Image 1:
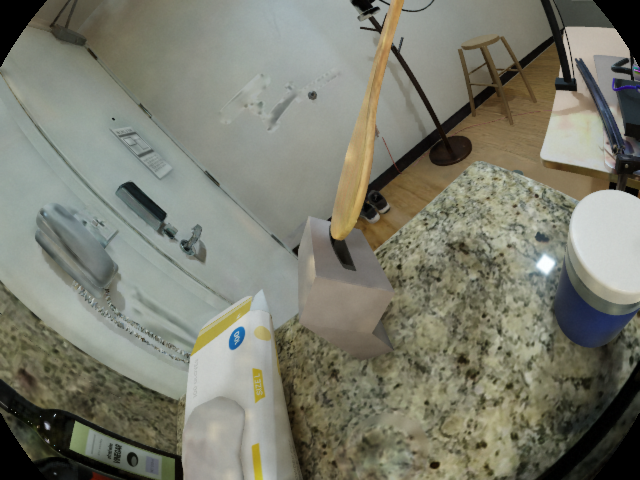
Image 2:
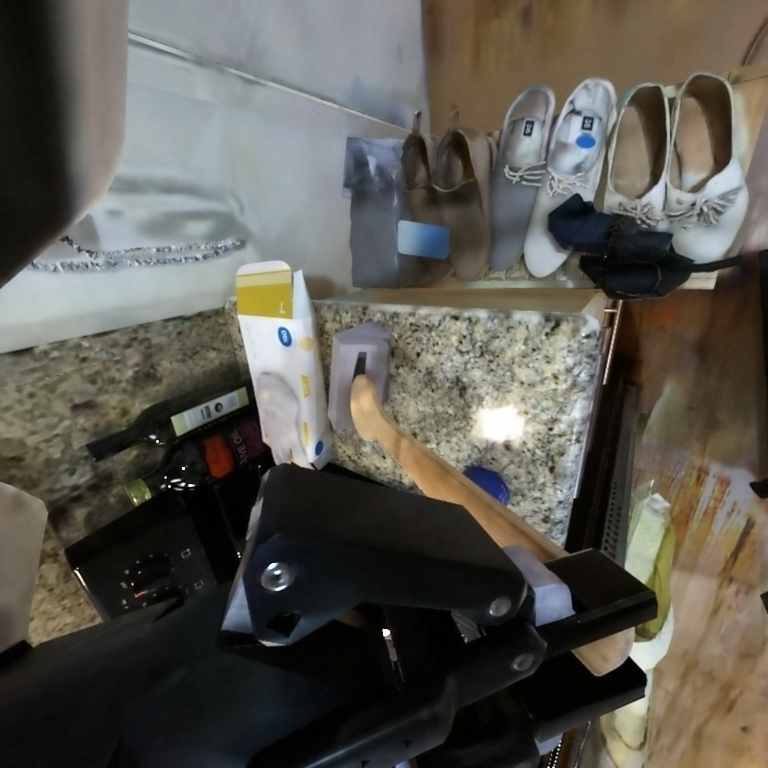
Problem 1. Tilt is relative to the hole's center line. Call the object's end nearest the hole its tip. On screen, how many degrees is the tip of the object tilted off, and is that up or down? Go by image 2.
9°, down

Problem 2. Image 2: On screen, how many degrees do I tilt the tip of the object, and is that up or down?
9°, up

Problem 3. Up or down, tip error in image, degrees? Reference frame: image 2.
Down 9°

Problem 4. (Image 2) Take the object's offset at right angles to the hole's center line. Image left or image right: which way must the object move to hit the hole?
Image right

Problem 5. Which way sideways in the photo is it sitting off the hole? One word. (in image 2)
left

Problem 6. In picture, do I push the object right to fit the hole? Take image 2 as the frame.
Yes

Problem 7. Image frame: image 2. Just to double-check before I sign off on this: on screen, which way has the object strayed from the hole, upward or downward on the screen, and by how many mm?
Downward, 9.3 mm

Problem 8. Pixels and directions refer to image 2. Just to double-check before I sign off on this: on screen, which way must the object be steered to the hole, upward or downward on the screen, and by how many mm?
Upward, 9.3 mm
